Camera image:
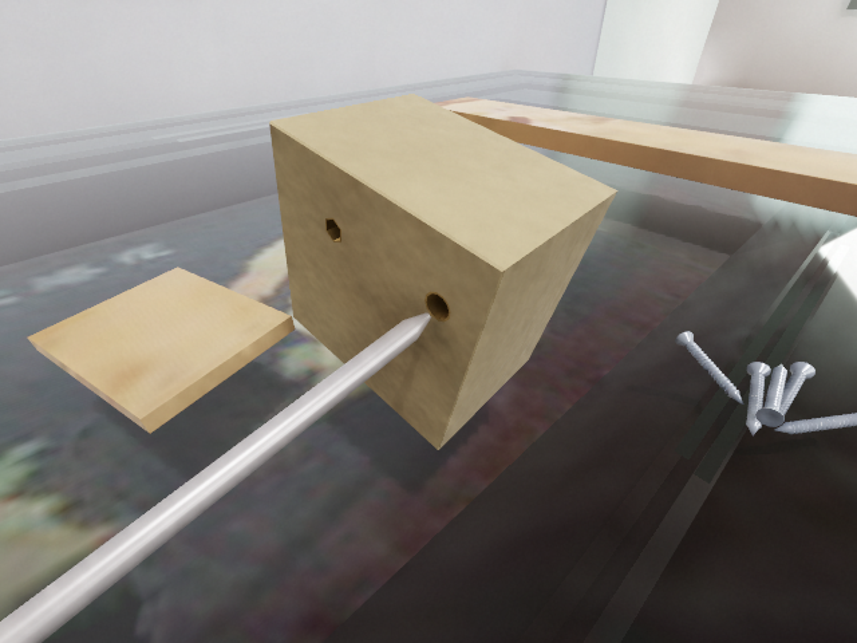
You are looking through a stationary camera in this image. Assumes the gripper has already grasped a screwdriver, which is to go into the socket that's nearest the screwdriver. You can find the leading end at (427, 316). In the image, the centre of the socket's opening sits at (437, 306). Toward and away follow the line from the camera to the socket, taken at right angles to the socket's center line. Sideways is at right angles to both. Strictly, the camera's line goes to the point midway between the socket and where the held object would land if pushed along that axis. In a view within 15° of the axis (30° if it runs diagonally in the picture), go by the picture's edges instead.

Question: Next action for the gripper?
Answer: Tilt the screwdriver's rear end 3° toward the top of the picture and 3° nearer to the camera, pivoting on its leading end. Shift the screwdriver 1 mm toward the top of the picture and 4 mm nearer to the camera. Then push it straight in.
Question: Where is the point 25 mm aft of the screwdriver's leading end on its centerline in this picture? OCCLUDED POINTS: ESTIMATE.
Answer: (340, 383)
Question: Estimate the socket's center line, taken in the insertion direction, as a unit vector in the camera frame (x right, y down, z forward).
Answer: [0.66, -0.46, 0.59]
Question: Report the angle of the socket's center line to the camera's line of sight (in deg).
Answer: 52°
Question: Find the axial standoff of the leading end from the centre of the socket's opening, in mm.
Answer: 1 mm
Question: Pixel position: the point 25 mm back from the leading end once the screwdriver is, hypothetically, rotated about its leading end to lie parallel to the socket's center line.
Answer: (339, 377)
